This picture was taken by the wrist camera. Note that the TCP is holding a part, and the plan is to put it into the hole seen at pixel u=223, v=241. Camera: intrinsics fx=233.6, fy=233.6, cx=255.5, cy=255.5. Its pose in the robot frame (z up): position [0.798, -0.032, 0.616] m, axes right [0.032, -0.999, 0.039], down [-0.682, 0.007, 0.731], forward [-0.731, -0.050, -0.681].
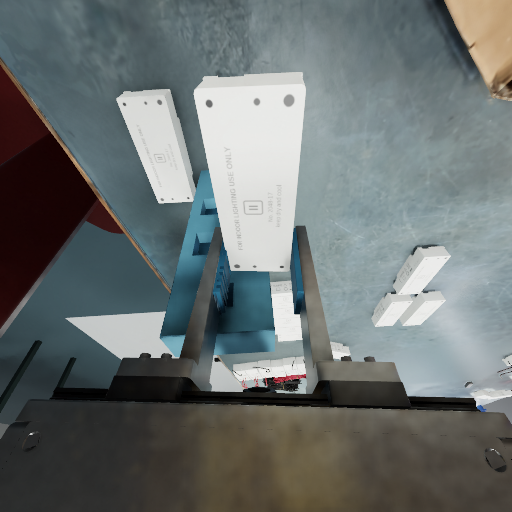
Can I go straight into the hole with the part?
No. Twist the part 6° counterclockwise, as seen from its rear end. Move the part 23.1 mm left and 25.8 mm away from the camera. Then push it straight in.

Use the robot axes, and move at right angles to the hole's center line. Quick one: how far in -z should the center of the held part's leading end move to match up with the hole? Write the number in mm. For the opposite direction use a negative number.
23.3

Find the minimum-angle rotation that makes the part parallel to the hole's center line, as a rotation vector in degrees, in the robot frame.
[0, 0, 0]

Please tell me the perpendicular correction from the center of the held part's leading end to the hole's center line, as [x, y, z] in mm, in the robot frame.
[-2.1, 25.5, -23.3]

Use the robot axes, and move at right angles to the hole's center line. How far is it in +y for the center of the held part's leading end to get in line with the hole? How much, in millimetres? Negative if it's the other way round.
25.5

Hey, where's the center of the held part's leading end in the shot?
[259, 259]

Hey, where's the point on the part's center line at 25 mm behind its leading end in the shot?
[258, 230]

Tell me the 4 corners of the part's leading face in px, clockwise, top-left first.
[233, 249], [288, 249], [289, 271], [229, 270]

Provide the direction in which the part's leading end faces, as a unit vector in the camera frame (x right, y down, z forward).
[0.05, 0.68, 0.73]

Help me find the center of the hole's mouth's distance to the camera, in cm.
17.2 cm

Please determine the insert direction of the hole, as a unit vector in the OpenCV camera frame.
[0.05, 0.68, 0.73]

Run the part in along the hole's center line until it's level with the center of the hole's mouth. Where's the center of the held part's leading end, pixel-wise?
[260, 263]

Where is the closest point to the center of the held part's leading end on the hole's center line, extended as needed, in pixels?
[222, 237]
